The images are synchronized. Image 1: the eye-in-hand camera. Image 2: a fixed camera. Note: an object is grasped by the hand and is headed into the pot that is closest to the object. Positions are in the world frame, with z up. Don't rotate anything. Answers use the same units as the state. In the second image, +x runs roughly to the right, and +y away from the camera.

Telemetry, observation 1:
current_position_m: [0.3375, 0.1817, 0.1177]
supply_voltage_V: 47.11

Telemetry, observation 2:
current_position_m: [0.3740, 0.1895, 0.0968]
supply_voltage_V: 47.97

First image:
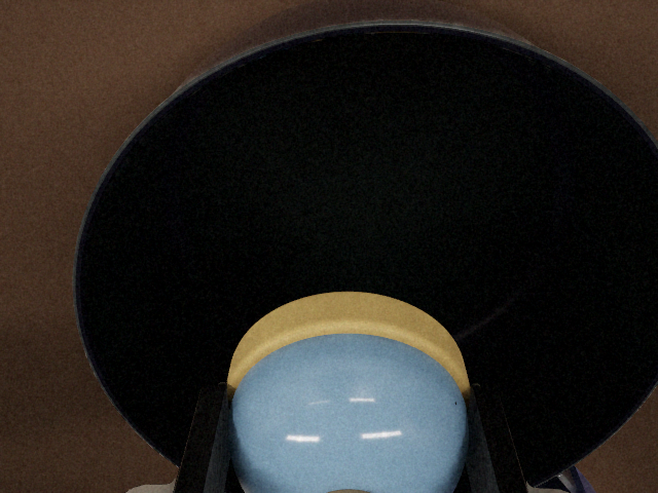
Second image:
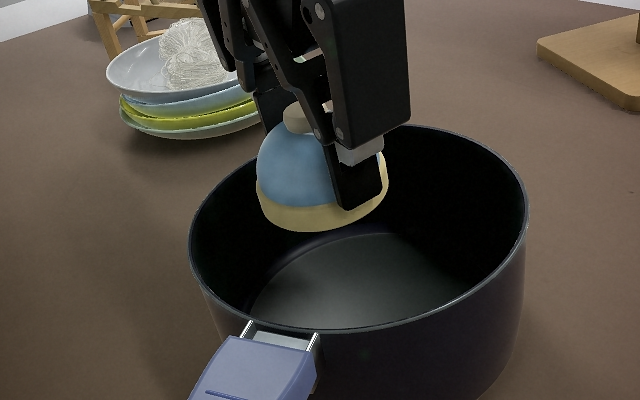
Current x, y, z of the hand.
[0.3740, 0.1895, 0.0968]
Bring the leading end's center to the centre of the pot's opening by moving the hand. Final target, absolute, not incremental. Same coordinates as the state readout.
[0.3858, 0.1842, 0.0885]
